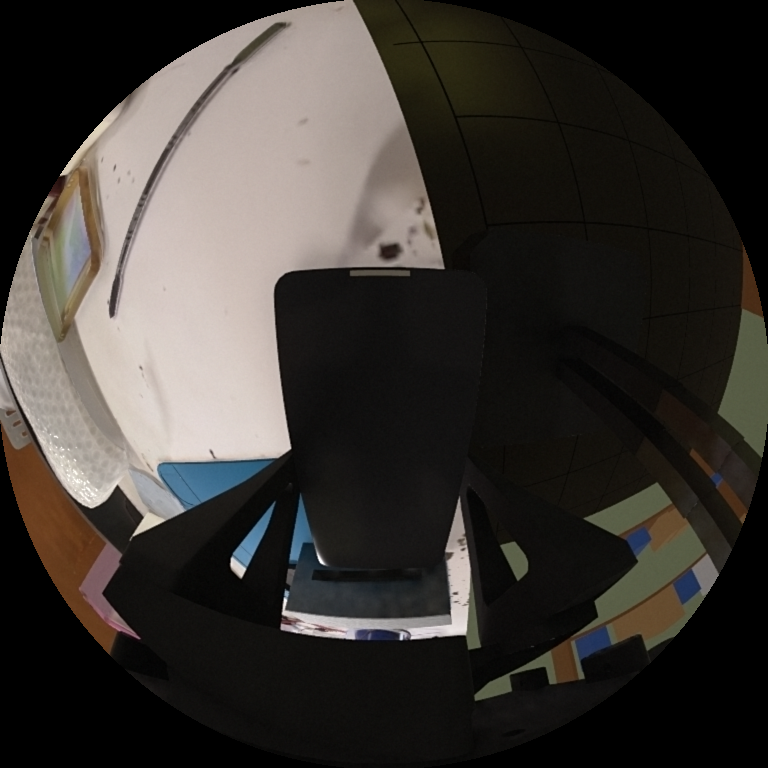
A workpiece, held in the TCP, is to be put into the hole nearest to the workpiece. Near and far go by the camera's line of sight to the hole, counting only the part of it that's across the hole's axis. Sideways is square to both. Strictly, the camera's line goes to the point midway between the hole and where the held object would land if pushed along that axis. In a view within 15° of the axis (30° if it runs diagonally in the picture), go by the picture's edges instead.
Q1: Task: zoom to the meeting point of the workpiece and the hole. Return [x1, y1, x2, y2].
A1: [120, 270, 580, 730]
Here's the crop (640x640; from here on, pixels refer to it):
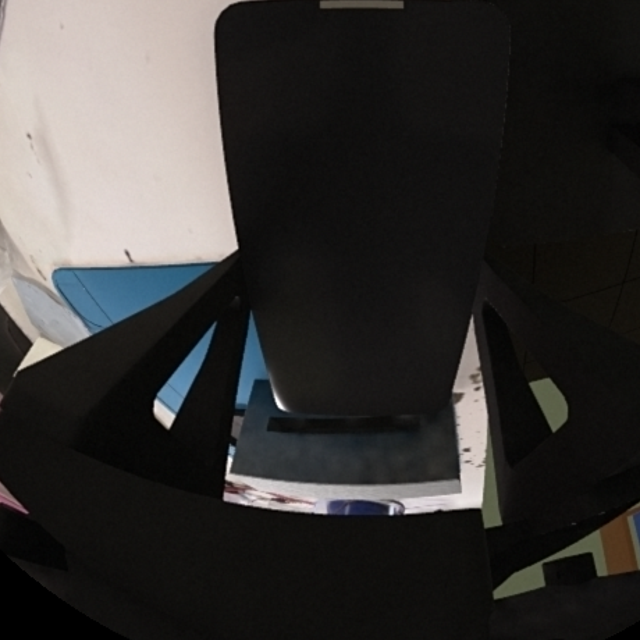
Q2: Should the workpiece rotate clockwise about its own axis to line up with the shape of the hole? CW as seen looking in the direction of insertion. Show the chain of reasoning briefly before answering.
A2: Across its leading end, its midline runs from (286, 405) to (438, 406)
Matched to the hole, that would run from (287, 402) to (439, 410)
So it's rolled about 4° counterclockwise
Final answer: yes
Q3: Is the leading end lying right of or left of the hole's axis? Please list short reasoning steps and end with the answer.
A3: Leading end at (362, 409), hole at (339, 426)
Gap along the axis ≈ 10.3 mm
Pushed straight in, it lands at (368, 418)
Its miss has a component of 27.9 px right
Scale that way ≈ 2.25 px/mm
Offset = 27.9 / 2.25 = 12.4 mm
Final answer: right
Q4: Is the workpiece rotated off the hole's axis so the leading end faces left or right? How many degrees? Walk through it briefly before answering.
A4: Leading end at (362, 409)
50 mm back along its center line: (362, 330)
If it were straight, that would be at (324, 345)
The difference has a component of 39.9 px right
At about 3.06 px/mm, that's 39.9 / 3.06 = 13.0 mm
Its rear end leans asin(13.0 / 50) = 15° that way, so its leading end points left
Final answer: 15 degrees left
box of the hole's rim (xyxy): [266, 413, 420, 431]
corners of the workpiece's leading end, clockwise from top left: (287, 398), (437, 399), (439, 413), (285, 412)
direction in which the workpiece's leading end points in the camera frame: [0.00, 0.94, 0.33]
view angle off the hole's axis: 28 degrees
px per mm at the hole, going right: 2.2
